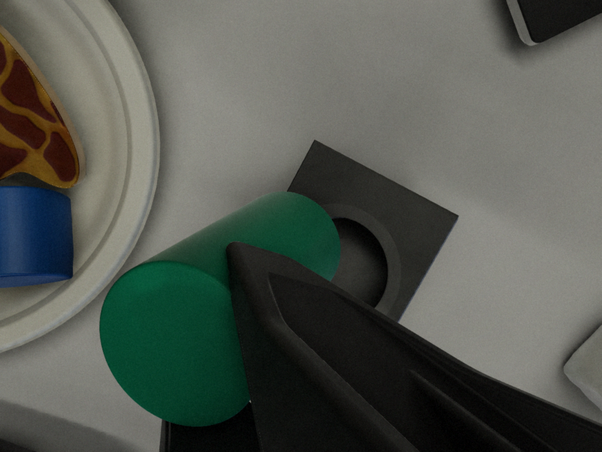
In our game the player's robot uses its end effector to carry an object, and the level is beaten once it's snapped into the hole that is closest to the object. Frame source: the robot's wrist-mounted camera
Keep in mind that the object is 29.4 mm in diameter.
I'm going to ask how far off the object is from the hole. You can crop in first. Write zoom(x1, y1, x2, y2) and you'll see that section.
zoom(130, 60, 430, 360)
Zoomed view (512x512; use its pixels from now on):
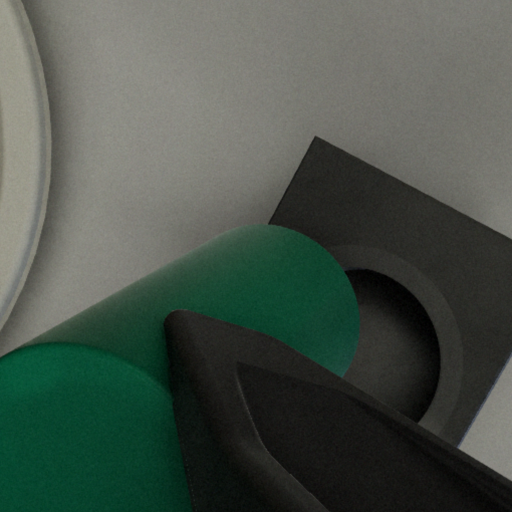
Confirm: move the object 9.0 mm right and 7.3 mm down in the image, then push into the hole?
Not yet. Tilt the object's rear end 16° up in the image, pivoting on its leading end. Then make that move, and push it straight in.
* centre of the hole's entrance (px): (346,359)
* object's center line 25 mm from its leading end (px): (208,371)
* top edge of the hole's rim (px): (346,266)
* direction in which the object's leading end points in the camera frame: [0.28, -0.25, 0.93]
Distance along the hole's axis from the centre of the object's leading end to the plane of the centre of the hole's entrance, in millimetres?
Hard to tell from nearly end-on: about 9 to 26 mm. A look from the side would help.
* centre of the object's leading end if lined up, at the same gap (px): (324,365)
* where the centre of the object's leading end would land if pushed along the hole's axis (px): (294,316)
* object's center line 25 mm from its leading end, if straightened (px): (209,319)
